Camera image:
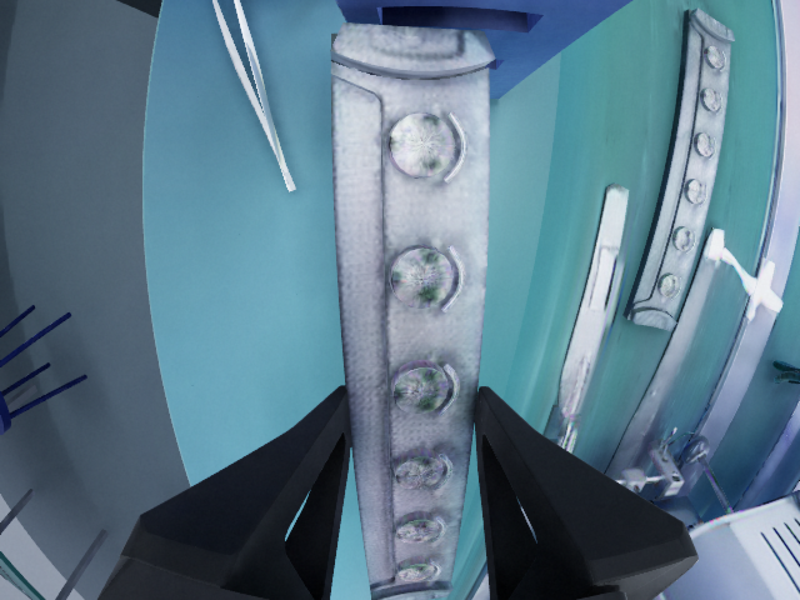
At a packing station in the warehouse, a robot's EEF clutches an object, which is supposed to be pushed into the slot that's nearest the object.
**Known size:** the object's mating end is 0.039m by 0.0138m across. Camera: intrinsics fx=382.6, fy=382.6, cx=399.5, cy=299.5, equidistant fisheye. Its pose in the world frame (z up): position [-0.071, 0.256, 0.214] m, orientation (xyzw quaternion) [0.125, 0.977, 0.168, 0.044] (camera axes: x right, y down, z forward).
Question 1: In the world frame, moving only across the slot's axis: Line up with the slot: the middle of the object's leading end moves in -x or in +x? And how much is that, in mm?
11.8 mm -x
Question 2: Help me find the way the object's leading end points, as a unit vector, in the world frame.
[-0.25, -0.97, -0.02]
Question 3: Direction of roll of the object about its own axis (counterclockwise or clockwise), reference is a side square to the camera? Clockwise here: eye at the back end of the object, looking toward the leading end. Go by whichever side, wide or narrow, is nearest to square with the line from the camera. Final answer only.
Clockwise
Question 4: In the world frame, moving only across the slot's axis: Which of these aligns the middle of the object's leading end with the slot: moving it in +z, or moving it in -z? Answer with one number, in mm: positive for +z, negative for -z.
-0.3
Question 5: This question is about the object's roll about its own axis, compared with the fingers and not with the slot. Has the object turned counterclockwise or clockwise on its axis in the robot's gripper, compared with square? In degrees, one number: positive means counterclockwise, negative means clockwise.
-11
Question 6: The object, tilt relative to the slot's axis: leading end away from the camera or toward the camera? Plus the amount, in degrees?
1° away
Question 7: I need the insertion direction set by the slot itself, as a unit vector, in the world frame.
[-0.25, -0.97, 0.00]
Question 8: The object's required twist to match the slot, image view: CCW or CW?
CCW
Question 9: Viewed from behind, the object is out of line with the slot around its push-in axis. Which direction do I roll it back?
Counterclockwise
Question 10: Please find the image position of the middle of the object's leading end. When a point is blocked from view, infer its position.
(410, 33)
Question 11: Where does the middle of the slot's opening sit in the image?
(459, 17)
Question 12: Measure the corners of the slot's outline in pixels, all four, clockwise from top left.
(376, 7), (543, 15), (527, 33), (382, 27)
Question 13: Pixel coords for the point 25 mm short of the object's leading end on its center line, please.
(412, 126)
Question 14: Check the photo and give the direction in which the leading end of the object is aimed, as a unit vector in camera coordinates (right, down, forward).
[-0.01, -0.95, -0.32]
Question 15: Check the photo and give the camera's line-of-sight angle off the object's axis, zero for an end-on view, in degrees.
69
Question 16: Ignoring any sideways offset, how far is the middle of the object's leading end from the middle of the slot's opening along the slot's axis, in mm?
4.9 mm
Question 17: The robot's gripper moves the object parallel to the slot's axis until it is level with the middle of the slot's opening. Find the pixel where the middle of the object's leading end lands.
(410, 16)
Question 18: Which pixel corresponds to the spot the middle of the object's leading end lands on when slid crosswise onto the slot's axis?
(459, 34)
